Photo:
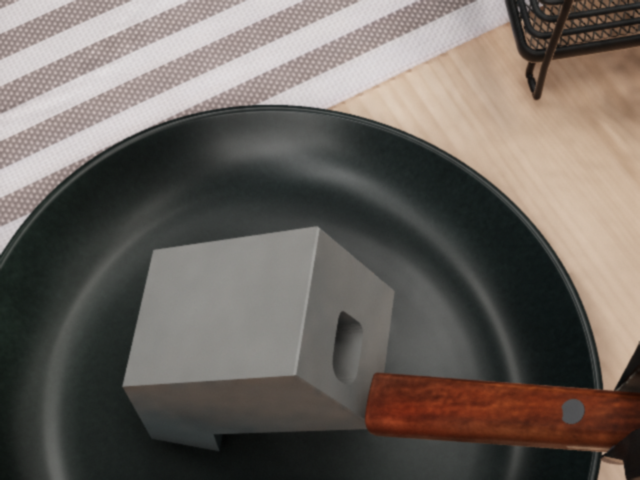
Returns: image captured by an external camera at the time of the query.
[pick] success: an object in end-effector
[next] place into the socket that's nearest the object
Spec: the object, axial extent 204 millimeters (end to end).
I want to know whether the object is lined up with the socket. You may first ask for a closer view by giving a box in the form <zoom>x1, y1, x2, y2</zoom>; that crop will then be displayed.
<zoom>300, 160, 620, 480</zoom>
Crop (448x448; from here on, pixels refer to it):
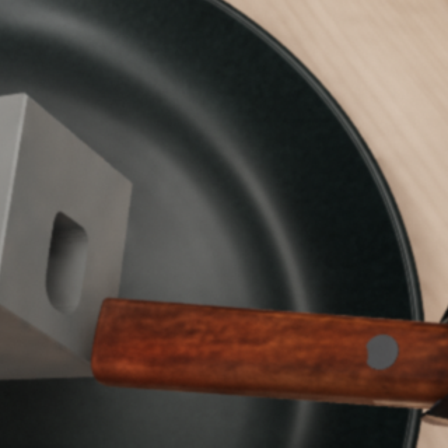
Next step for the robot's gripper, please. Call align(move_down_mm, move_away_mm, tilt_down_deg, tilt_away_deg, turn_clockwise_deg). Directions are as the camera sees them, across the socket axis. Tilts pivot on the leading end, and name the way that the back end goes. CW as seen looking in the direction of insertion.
align(-15.9, -4.1, -6, 3, 0)
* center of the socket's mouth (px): (66, 265)
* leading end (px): (104, 342)
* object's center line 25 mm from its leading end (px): (213, 350)
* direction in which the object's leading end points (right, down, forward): [-0.81, 0.02, 0.58]
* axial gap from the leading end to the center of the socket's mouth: 5.2 mm
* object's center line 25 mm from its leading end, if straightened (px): (216, 337)
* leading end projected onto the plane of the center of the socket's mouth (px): (82, 343)
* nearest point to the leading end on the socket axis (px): (88, 263)
